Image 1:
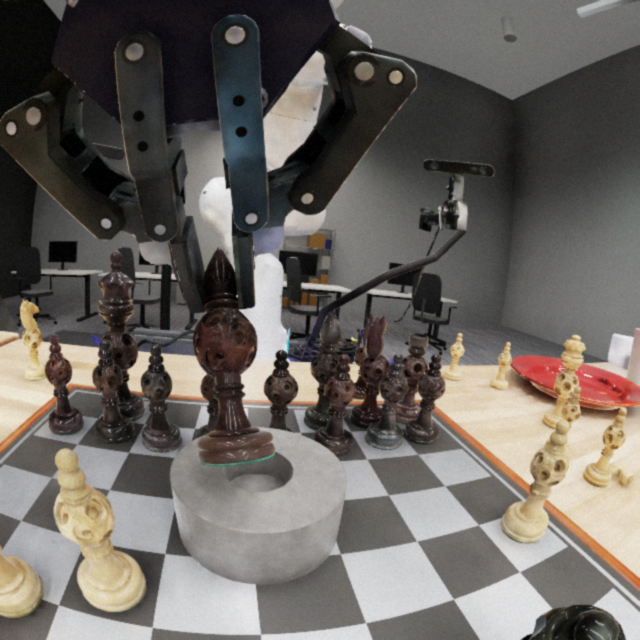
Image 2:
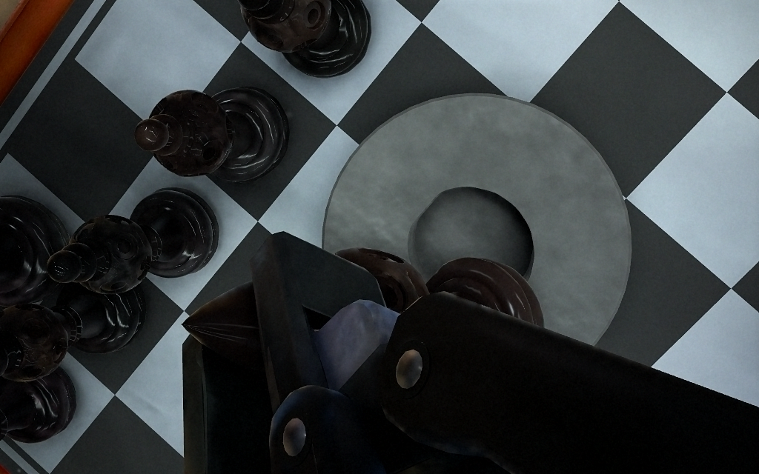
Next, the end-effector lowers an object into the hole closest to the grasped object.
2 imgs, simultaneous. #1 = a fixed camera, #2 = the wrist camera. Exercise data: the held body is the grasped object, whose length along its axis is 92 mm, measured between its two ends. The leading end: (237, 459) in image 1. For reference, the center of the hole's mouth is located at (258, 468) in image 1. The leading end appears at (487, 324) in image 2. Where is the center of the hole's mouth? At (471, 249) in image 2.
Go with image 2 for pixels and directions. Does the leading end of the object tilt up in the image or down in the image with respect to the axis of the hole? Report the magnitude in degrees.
Down, 11°
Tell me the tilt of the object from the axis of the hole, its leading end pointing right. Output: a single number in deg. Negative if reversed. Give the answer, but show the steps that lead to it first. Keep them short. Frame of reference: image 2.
Leading end at (487, 324)
50 mm back along its center line: (359, 324)
If it were straight, that would be at (477, 392)
The difference has a component of 123.1 px left
At about 5.48 px/mm, that's 123.1 / 5.48 = 22.5 mm
Its back end leans asin(22.5 / 50) = 27° that way, so its leading end points right
Answer: 27
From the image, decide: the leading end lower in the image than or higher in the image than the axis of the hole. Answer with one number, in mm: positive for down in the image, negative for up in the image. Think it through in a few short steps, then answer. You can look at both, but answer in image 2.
Leading end at (487, 324), hole at (471, 249)
Gap along the axis ≈ 14.4 mm
Pushed straight in, it lands at (489, 311)
Its miss has a component of 61.3 px down in the image
Scale that way ≈ 3.83 px/mm
Offset = 61.3 / 3.83 = 16.0 mm
Answer: 16.0
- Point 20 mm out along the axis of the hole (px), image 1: (259, 430)
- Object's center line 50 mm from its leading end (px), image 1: (223, 335)
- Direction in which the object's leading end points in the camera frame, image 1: [0.15, 0.95, -0.27]
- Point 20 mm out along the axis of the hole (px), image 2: (466, 262)
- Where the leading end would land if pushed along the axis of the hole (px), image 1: (238, 487)
